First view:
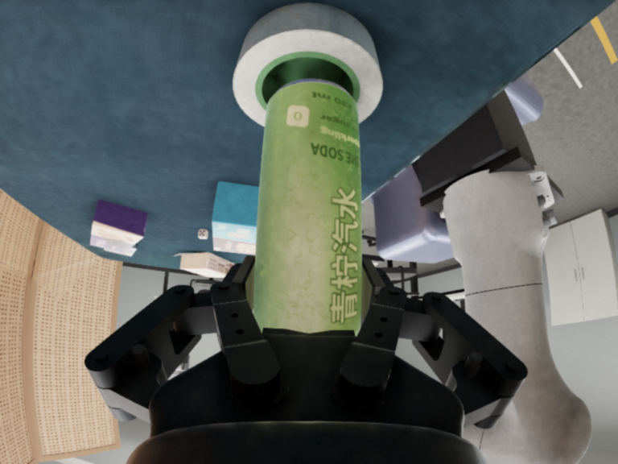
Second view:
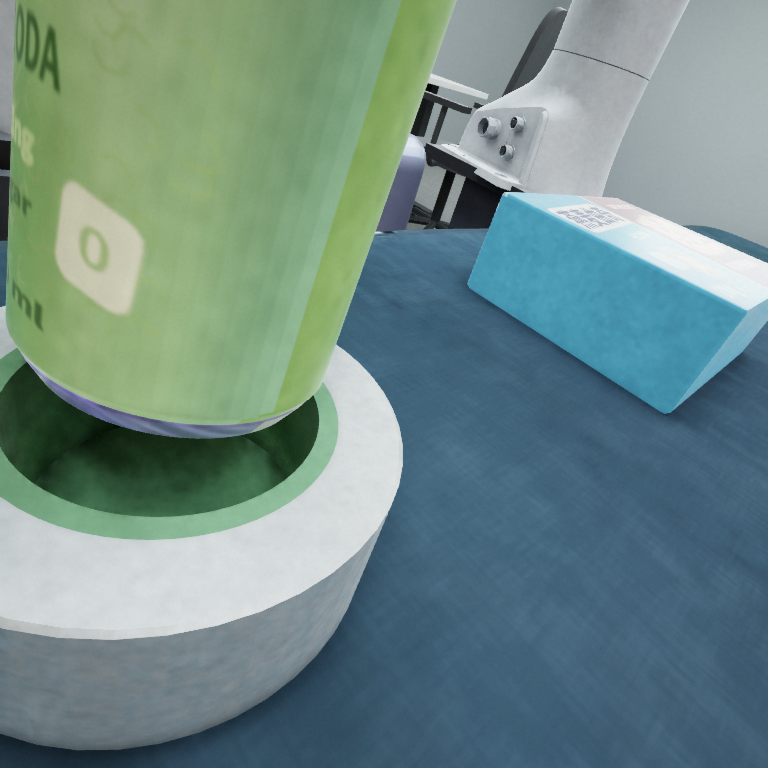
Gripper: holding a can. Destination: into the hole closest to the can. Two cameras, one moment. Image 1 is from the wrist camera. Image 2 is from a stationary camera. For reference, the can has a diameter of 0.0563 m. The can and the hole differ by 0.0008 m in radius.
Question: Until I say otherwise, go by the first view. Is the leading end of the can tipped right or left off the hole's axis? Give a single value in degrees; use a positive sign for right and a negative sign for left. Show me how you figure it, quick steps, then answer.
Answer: Leading end at (312, 102)
50 mm back along its center line: (310, 174)
If it were straight, that would be at (311, 168)
The difference has a component of 0.6 px left
At about 1.82 px/mm, that's 0.6 / 1.82 = 0.3 mm
Its tail end leans asin(0.3 / 50) = 0° that way
Final answer: 0

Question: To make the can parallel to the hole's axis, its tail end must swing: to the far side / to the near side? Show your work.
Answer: If it were straight, the can would be seen about 45° from end-on
It's seen about 54° from end-on
Its tail end leans 54 - 45 = 9° to the far side, so its leading end points to the near side
Final answer: near side

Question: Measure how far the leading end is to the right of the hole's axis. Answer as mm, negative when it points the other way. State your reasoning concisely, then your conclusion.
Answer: Leading end at (312, 102), hole at (307, 93)
Gap along the axis ≈ 5.2 mm
Pushed straight in, it lands at (312, 97)
Its miss has a component of 5.1 px right
Scale that way ≈ 1.57 px/mm
Offset = 5.1 / 1.57 = 3.2 mm
Final answer: 3.2

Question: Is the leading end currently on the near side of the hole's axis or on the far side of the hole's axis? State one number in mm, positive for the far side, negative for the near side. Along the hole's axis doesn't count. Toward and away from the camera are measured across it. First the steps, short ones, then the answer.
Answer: The first view: leading end at (312, 102), hole at (307, 93)
The second view: leading end at (179, 364), hole at (176, 400)
Let g be the gap along the axis, d the offset away from the first view's camera, and s the offset to the right in the first view
s ≈ 3.2 mm
In the first view it looks 6.1 mm out along the axis: 0.69 g + 0.73 d - 0.01 s = 6.1
In the second view it looks 0.3 mm across the axis (right is positive): 0.72 d - 0.7 s = 0.3
Solving: g = 5.2 mm, d = 3.5 mm
Final answer: 3.5
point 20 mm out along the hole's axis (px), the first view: (306, 115)
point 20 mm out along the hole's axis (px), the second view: (181, 313)
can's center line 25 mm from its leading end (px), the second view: (203, 246)
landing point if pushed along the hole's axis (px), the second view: (178, 385)
